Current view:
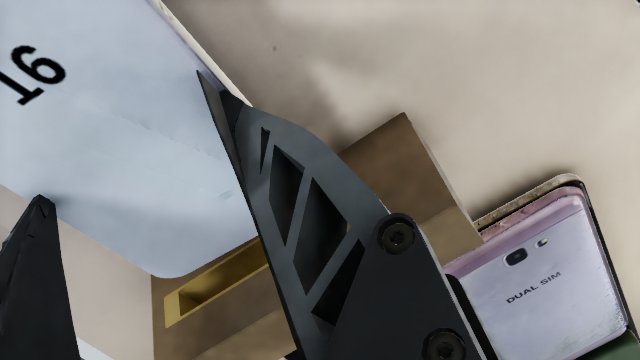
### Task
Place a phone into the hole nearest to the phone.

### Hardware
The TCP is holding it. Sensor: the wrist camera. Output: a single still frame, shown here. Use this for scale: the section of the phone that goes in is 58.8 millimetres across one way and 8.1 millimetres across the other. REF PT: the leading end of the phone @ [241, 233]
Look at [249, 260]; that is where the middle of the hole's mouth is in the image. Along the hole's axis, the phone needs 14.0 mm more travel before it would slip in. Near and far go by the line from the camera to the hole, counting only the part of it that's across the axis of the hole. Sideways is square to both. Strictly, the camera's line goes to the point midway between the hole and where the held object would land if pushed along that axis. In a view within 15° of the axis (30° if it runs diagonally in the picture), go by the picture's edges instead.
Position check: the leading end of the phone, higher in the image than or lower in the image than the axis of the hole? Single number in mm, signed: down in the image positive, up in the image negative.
-5
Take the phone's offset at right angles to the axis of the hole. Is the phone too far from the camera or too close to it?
Too close to the camera, by 5 mm.
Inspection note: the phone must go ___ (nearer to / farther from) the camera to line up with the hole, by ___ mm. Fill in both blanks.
Farther from, 5 mm
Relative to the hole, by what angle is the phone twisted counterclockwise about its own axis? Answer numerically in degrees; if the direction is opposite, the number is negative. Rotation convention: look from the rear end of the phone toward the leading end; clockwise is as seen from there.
-0.9
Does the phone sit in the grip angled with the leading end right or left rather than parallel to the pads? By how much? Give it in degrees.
Right, 0.7°
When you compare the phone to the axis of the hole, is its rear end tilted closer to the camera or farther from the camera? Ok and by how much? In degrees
Closer, 6.9°
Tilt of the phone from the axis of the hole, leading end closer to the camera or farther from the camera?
Farther
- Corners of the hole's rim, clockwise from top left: [178, 291], [321, 201], [329, 225], [180, 317]
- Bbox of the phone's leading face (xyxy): [174, 186, 313, 280]
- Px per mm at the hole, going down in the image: 3.0
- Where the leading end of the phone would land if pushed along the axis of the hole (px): [267, 253]
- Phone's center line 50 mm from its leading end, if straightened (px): [126, 143]
